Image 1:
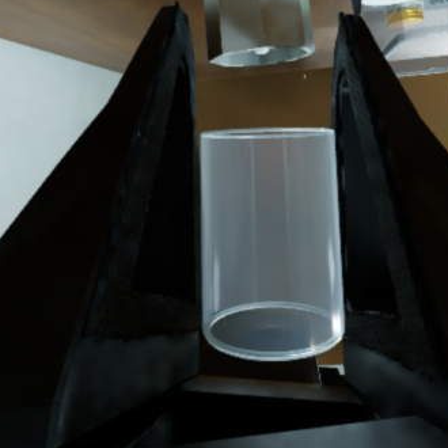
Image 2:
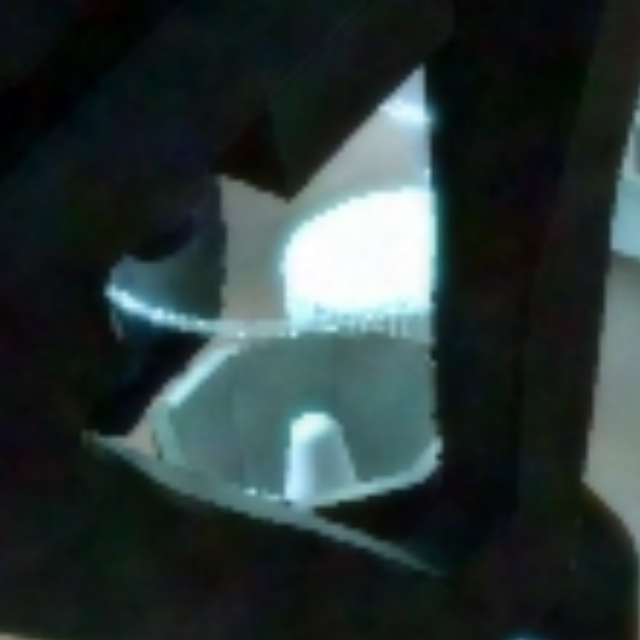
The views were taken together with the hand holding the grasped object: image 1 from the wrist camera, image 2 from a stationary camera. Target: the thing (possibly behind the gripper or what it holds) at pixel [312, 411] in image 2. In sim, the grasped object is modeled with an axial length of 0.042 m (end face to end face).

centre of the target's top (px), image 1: (262, 57)
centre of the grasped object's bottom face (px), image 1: (266, 131)
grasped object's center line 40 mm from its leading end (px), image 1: (273, 321)
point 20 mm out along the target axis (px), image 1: (270, 141)
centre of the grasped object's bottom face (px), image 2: (290, 207)
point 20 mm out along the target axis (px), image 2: (281, 176)
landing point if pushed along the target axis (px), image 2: (317, 414)
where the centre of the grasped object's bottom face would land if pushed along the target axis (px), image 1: (259, 57)
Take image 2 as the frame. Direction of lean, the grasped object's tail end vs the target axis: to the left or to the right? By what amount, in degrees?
0 degrees
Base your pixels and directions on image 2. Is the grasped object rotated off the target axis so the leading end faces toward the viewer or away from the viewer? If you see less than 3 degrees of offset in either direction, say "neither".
away
